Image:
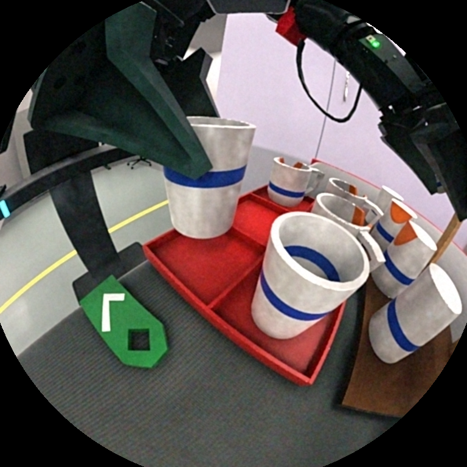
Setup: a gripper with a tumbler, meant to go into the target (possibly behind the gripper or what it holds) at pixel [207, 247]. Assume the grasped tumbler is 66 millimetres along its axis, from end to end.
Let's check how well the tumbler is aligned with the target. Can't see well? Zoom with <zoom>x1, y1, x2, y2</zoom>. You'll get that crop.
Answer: <zoom>40, 120, 320, 400</zoom>
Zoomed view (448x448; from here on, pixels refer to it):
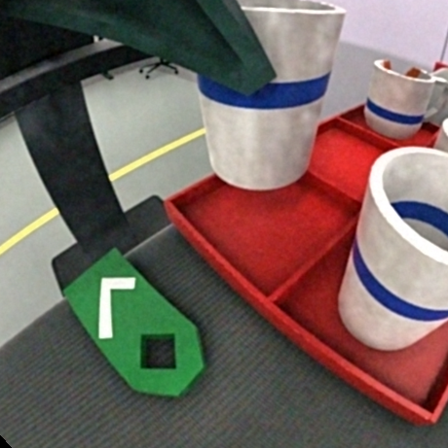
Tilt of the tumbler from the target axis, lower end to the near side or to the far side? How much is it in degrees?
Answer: 3° to the far side
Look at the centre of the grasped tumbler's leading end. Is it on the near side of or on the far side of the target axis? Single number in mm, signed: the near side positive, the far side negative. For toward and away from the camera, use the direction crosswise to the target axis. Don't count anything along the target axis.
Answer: 0.5
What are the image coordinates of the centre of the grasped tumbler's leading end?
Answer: (259, 155)
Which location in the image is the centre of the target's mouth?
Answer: (267, 204)
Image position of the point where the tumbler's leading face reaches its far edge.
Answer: (261, 129)
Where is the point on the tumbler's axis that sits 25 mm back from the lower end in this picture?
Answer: (261, 105)
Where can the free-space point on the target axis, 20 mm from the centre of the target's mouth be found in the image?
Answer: (268, 173)
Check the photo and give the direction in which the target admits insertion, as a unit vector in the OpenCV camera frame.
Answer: [-0.11, 0.78, 0.62]
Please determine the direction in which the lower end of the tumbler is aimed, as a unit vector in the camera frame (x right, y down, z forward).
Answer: [-0.13, 0.74, 0.66]
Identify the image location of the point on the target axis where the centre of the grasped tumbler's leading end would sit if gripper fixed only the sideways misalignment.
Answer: (268, 155)
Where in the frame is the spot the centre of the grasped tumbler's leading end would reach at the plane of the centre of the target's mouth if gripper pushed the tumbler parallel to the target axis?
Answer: (260, 204)
